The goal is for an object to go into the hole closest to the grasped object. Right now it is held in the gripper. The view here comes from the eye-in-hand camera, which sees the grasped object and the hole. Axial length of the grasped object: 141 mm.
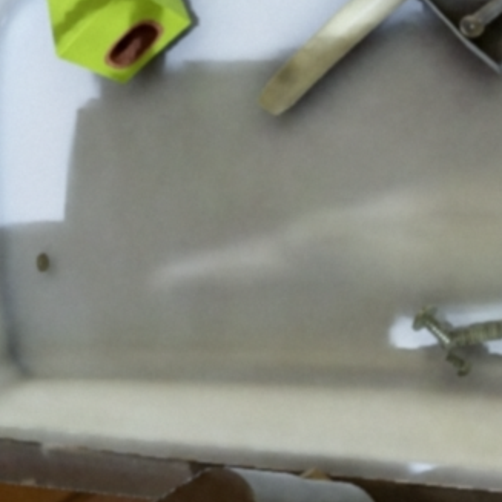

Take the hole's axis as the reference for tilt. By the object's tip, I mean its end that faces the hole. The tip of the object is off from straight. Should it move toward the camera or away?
away

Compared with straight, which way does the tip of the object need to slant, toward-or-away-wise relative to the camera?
Away from the camera

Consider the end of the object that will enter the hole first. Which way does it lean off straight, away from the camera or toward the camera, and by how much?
Toward the camera, 15°

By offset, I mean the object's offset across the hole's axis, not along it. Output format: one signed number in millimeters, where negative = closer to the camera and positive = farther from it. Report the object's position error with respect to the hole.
3.6

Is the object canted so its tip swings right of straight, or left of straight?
Left

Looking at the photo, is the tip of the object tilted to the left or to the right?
To the left.
